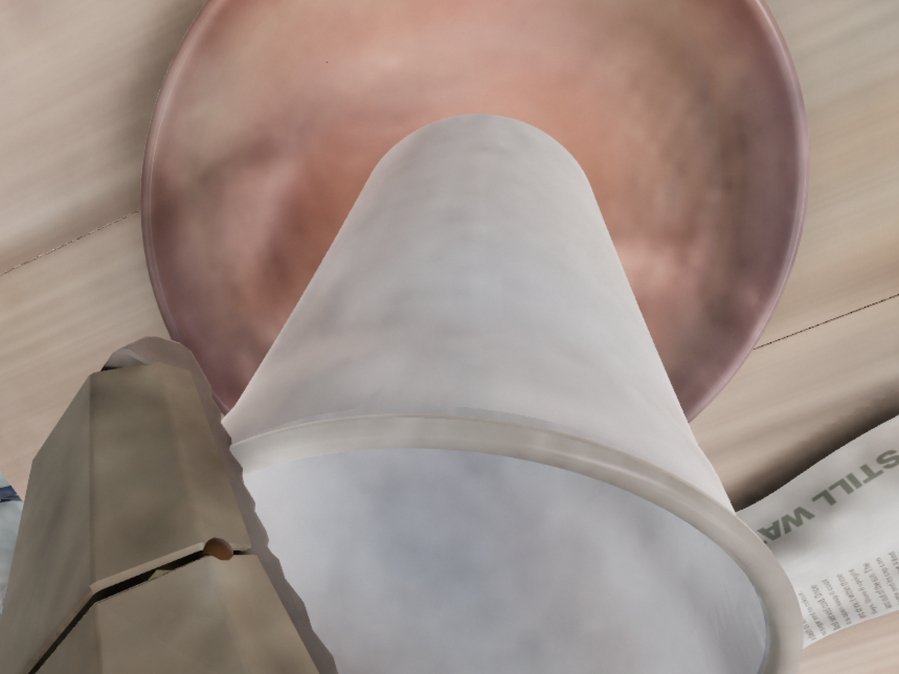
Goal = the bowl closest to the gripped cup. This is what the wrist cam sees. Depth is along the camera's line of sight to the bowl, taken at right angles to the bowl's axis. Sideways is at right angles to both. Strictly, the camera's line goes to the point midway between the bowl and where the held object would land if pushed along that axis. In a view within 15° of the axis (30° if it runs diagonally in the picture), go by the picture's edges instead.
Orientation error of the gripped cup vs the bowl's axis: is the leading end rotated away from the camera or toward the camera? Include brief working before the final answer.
Leading end at (475, 221)
50 mm back along its center line: (465, 342)
If it were straight, that would be at (503, 287)
The difference has a component of 42.1 px away from the camera
At about 4.19 px/mm, that's 42.1 / 4.19 = 10.0 mm
Its back end leans asin(10.0 / 50) = 12° that way, so its leading end points toward the camera
Answer: toward
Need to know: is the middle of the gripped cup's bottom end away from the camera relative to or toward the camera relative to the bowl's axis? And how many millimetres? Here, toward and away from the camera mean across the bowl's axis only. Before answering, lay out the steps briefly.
Leading end at (475, 221), bowl at (472, 243)
Gap along the axis ≈ 38.8 mm
Pushed straight in, it lands at (460, 185)
Its miss has a component of 57.4 px toward the camera
Scale that way ≈ 3.11 px/mm
Offset = 57.4 / 3.11 = 18.5 mm
Answer: 18.5 mm toward
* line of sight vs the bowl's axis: 19°
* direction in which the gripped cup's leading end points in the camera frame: [0.14, -0.69, 0.71]
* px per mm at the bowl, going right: 3.2
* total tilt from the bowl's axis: 18°
